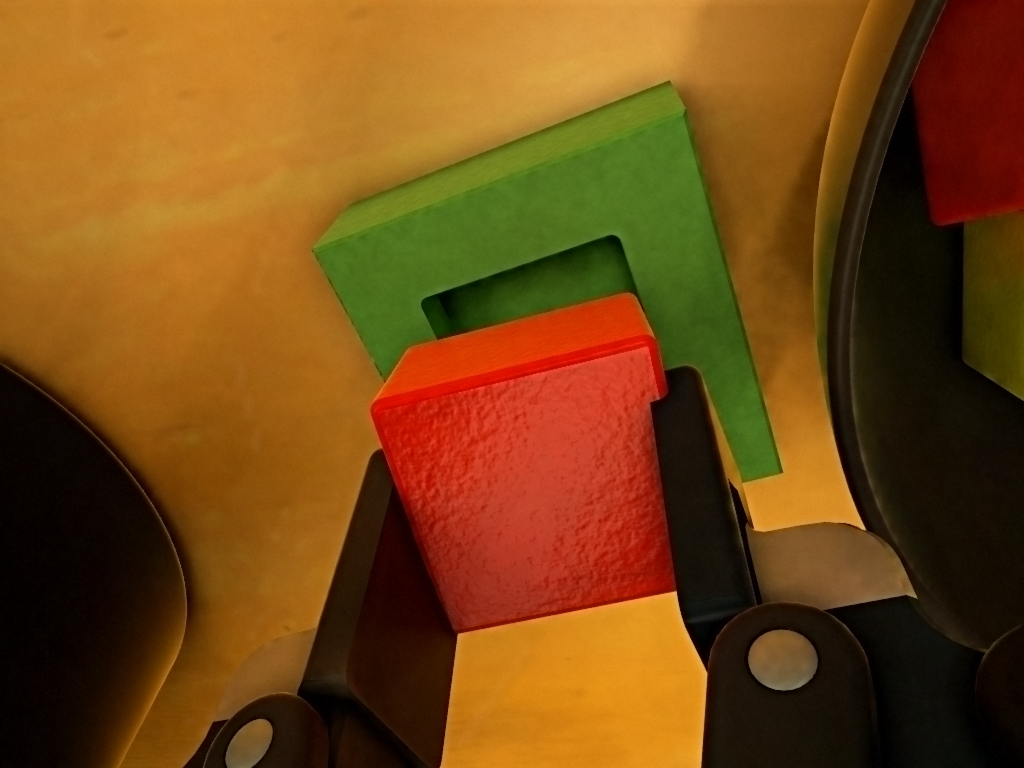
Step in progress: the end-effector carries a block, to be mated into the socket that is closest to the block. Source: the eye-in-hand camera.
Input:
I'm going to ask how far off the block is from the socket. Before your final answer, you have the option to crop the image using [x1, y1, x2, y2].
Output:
[290, 150, 850, 710]
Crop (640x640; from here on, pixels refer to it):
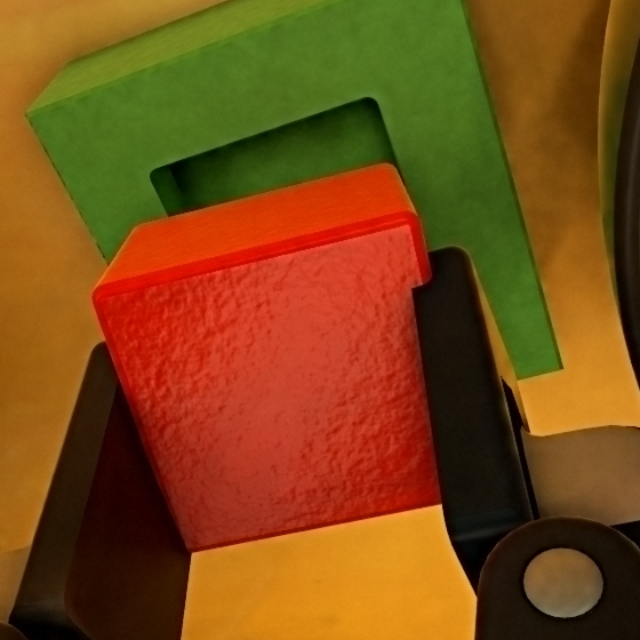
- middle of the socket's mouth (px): (297, 233)
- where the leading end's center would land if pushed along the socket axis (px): (298, 234)
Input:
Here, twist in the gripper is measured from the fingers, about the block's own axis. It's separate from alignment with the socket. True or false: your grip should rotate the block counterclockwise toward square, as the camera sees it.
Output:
True
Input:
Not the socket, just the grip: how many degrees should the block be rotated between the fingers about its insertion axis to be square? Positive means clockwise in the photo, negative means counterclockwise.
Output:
-4.8°
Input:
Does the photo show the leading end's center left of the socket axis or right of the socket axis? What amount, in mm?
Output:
0.2 mm right
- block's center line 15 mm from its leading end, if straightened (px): (287, 381)
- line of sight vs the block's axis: 22.3 degrees
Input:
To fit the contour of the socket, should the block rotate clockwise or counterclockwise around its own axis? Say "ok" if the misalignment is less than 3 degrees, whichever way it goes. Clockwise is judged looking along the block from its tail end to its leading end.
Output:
counterclockwise
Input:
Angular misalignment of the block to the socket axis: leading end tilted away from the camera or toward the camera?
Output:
away
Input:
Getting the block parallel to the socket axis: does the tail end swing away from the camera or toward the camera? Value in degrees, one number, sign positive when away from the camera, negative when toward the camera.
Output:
12.1
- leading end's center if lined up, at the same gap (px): (291, 312)
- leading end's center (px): (292, 312)
